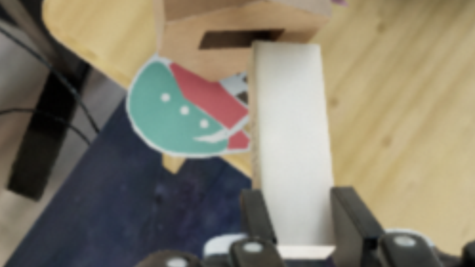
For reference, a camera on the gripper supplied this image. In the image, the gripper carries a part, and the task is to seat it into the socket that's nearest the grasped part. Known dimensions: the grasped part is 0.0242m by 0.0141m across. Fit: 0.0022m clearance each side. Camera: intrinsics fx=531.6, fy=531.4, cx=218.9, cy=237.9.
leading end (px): (282,54)
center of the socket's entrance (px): (240,39)
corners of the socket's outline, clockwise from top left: (205,31), (286,28), (271,47), (197,49)
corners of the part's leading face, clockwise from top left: (252,39), (320,44), (308,68), (245,64)
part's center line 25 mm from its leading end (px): (286,115)
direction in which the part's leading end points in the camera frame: [-0.02, -0.95, 0.31]
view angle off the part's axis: 53 deg
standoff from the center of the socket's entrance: 6.0 mm
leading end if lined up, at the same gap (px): (241,56)
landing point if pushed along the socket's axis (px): (280,38)

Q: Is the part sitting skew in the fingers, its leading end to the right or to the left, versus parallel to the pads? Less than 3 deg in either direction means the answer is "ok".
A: ok

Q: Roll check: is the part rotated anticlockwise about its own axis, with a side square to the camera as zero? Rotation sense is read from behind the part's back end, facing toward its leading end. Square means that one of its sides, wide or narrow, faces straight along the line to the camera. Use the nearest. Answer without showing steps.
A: no

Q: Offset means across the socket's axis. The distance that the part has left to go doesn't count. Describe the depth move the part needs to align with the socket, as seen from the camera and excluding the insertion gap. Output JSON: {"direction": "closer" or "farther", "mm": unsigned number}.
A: {"direction": "closer", "mm": 4.3}

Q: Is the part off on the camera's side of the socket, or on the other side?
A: the other side

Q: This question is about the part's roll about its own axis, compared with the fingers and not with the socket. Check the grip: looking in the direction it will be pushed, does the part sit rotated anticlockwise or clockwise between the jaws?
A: It sits rotated clockwise between the jaws.

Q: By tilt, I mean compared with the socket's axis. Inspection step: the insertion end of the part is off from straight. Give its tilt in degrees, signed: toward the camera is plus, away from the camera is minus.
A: -20°

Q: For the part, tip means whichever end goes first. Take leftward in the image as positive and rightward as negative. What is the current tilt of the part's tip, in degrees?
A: -2°

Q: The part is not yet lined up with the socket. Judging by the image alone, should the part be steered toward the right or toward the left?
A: Toward the left

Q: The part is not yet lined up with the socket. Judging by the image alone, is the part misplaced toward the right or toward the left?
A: Toward the right
